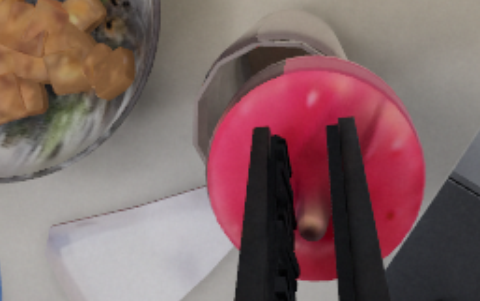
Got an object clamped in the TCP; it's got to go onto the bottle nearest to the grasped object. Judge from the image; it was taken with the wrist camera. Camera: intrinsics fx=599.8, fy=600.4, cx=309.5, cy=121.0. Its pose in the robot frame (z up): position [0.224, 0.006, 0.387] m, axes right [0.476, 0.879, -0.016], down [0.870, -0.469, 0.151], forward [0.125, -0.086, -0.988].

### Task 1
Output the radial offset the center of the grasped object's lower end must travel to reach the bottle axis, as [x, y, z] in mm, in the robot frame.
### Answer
[-12.4, -7.6, 0.0]
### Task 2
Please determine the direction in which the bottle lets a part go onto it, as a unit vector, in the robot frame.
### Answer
[0.00, 0.00, -1.00]
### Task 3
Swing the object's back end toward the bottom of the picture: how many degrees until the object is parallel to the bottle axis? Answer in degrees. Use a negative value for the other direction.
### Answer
0
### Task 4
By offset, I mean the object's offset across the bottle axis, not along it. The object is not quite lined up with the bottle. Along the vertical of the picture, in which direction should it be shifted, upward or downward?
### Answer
Upward
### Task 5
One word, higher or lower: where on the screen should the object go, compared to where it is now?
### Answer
higher
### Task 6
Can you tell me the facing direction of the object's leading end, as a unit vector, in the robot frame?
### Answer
[0.01, 0.02, -1.00]
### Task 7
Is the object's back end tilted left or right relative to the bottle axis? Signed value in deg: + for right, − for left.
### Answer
-1
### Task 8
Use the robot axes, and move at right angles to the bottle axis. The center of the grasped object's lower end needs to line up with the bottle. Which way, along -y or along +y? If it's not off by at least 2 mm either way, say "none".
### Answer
-y
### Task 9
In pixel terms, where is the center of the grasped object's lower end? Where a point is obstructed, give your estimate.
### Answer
(315, 158)
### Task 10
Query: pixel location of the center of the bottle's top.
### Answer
(276, 126)
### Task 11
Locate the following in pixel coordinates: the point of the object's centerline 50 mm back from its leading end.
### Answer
(308, 208)
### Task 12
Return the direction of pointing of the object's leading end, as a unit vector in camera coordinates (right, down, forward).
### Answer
[0.04, -0.16, 0.99]
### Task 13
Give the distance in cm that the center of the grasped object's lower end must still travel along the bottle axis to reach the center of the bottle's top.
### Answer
Unclear from nearly end-on: probably 1.10 to 3.10 cm. A side view would help.
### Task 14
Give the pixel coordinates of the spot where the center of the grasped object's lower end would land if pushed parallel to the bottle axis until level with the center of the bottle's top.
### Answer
(315, 149)
